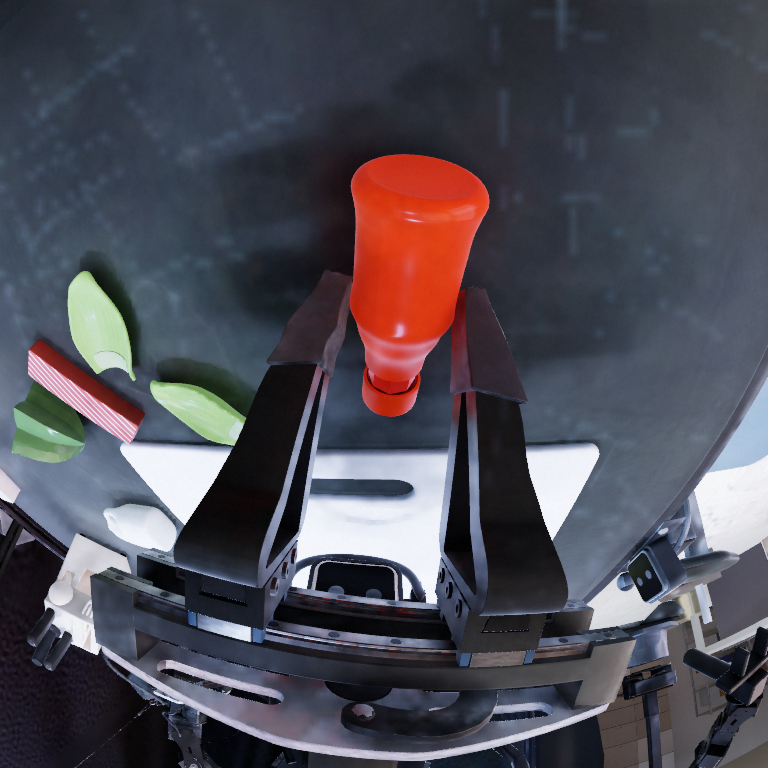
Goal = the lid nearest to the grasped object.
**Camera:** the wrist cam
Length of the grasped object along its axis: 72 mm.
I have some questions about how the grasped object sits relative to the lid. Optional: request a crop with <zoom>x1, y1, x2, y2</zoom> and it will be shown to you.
<zoom>280, 250, 510, 480</zoom>
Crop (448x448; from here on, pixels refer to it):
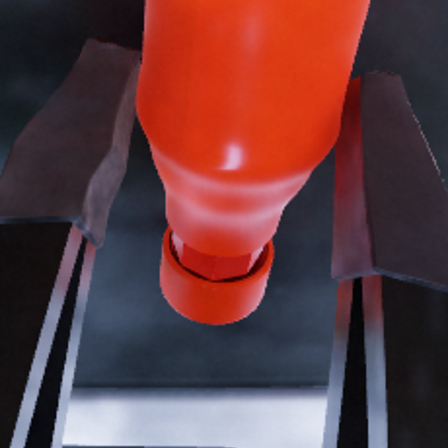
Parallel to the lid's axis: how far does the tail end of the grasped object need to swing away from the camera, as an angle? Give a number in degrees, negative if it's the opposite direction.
4.6
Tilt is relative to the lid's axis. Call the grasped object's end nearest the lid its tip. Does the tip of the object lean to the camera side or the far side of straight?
It leans to the far side, by 4.6°.
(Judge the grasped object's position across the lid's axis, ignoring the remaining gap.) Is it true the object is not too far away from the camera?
Yes
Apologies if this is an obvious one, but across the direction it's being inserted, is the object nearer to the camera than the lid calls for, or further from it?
nearer
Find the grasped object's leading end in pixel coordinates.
(217, 243)
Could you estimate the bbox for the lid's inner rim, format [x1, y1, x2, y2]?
[171, 208, 265, 280]
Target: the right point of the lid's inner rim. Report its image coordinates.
(266, 251)
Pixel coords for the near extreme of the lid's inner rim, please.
(212, 280)
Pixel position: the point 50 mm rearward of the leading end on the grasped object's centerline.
(255, 7)
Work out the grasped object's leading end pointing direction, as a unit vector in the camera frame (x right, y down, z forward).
[-0.08, 0.58, 0.81]
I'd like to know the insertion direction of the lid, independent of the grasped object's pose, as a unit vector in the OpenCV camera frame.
[-0.10, 0.64, 0.76]
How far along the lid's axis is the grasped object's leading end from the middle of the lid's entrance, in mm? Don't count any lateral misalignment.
3.8 mm
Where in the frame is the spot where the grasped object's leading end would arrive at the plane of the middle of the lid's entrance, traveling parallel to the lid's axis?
(214, 257)
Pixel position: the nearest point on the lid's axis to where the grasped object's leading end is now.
(221, 229)
